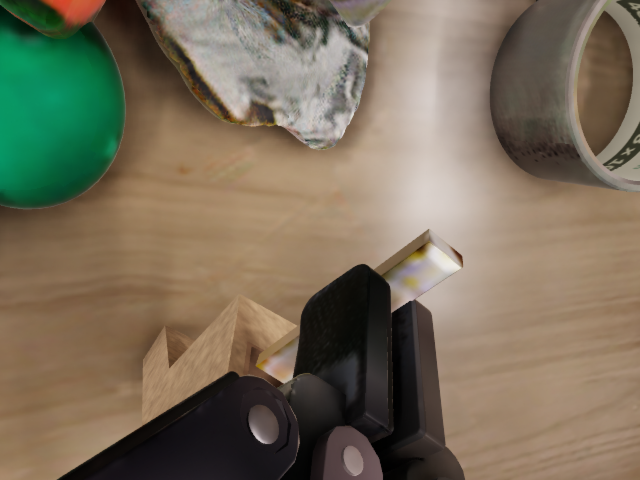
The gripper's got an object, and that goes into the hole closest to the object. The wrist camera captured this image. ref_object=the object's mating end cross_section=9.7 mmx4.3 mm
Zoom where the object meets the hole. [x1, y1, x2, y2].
[170, 290, 320, 440]
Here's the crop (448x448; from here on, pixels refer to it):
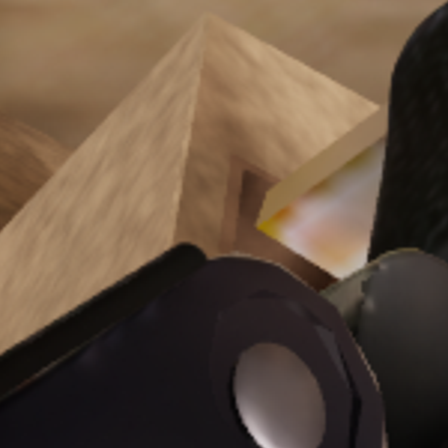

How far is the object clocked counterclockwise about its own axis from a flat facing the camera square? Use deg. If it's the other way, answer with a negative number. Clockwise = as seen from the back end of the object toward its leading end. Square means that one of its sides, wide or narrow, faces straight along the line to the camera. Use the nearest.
28

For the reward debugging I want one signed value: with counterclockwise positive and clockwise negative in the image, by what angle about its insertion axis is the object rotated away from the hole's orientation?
-9°

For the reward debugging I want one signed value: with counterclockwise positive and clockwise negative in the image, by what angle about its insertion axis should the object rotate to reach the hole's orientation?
9°

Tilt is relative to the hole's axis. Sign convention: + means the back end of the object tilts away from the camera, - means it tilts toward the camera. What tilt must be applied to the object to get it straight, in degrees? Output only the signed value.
+3

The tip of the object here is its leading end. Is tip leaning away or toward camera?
away

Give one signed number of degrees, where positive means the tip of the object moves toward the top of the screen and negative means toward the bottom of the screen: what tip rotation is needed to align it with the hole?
-5

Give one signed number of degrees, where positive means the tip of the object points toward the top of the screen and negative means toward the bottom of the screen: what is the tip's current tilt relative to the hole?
5

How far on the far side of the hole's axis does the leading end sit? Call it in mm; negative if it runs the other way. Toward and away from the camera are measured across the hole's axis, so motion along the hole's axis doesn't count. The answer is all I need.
-4.6

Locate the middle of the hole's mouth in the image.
[309, 245]

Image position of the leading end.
[302, 240]

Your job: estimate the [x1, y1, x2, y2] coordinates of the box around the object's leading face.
[254, 191, 349, 289]

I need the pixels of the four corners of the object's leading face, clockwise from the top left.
[267, 191], [349, 251], [338, 289], [254, 228]

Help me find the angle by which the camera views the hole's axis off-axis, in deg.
50°

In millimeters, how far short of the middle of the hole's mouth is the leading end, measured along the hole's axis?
3.7 mm

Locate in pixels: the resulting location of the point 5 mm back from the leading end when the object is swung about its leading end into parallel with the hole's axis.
[337, 208]

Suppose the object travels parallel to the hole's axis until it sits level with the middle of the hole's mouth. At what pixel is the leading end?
[278, 262]

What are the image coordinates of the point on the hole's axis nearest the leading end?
[333, 223]
